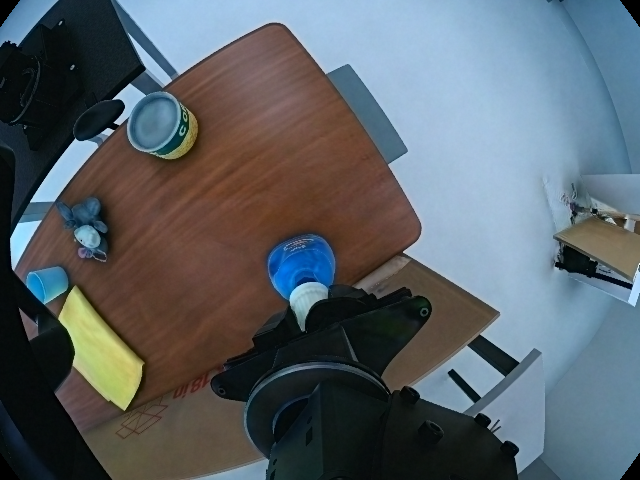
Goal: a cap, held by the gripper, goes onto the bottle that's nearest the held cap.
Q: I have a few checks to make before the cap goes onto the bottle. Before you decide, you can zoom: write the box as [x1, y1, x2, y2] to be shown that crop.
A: [260, 240, 360, 340]
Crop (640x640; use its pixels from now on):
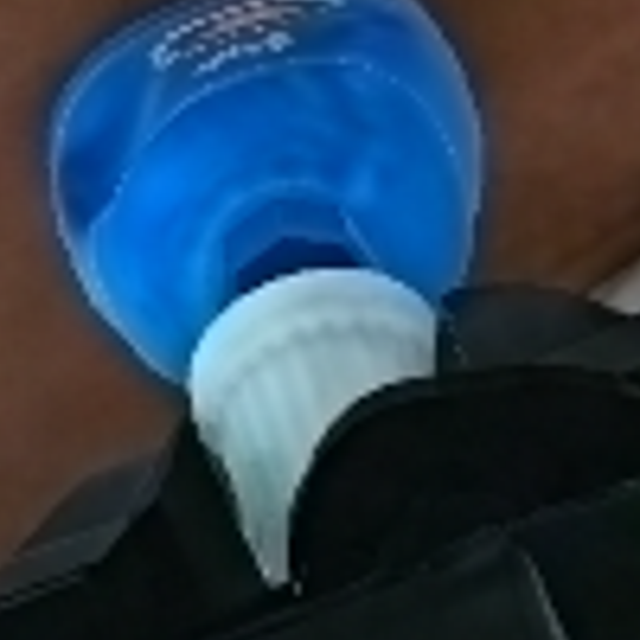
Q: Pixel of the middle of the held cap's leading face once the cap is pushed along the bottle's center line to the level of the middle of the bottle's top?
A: [297, 284]
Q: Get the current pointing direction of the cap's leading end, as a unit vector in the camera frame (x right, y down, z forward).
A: [-0.25, -0.51, 0.82]
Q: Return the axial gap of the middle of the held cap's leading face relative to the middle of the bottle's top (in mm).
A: 26.0 mm
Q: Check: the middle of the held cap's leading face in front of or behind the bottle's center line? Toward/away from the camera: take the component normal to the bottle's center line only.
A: In front
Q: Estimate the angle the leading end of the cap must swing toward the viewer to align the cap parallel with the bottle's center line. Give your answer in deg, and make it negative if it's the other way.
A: -25
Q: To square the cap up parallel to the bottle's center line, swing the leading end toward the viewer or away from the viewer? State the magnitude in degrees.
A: Away, 25°
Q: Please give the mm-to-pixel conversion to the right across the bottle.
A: 8.6
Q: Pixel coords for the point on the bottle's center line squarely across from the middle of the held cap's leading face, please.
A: [321, 386]
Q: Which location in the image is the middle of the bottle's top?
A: [302, 307]
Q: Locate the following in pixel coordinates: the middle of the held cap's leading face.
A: [314, 360]
